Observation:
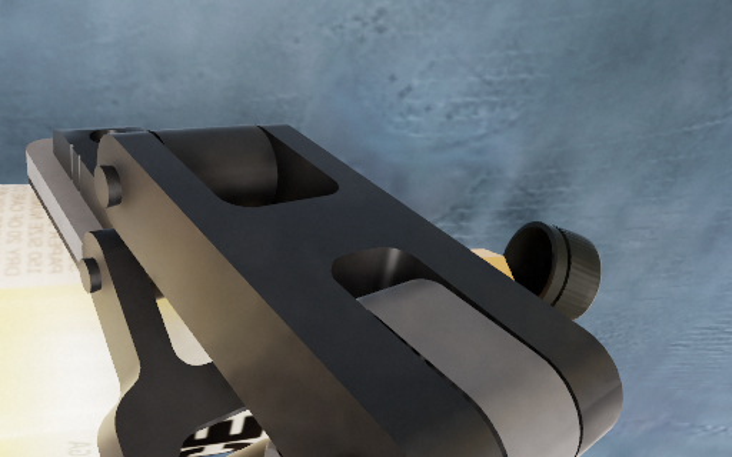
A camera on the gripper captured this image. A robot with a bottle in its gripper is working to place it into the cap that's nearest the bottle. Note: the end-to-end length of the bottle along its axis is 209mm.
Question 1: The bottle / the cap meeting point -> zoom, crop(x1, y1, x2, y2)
crop(400, 200, 600, 400)
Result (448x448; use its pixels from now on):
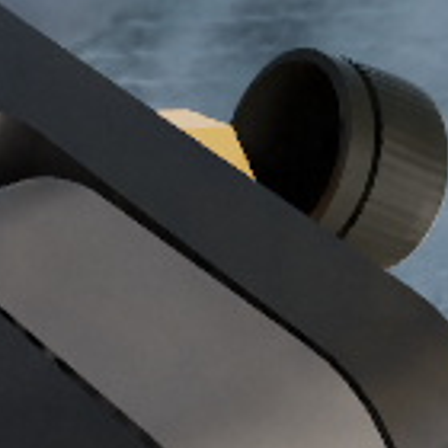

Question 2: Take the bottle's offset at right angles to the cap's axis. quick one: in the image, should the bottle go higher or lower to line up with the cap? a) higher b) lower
a

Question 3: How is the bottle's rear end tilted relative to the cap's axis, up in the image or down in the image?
down

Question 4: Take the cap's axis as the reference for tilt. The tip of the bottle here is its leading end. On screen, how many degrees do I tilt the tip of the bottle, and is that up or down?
15°, down

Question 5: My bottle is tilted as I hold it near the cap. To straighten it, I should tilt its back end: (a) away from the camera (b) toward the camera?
a

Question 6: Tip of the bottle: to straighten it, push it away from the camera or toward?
Toward

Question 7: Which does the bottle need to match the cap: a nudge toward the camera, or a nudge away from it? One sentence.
It needs a nudge toward the camera.

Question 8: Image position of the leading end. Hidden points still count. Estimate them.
[199, 196]

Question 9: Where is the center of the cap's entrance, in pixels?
[279, 149]

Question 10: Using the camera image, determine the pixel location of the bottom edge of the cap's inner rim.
[255, 241]

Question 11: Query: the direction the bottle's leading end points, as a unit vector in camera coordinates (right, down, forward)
[0.89, -0.02, 0.46]

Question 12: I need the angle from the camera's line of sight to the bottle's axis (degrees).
51 deg

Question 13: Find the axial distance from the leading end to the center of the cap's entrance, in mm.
7 mm

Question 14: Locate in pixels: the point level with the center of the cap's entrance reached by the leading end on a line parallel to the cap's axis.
[244, 208]
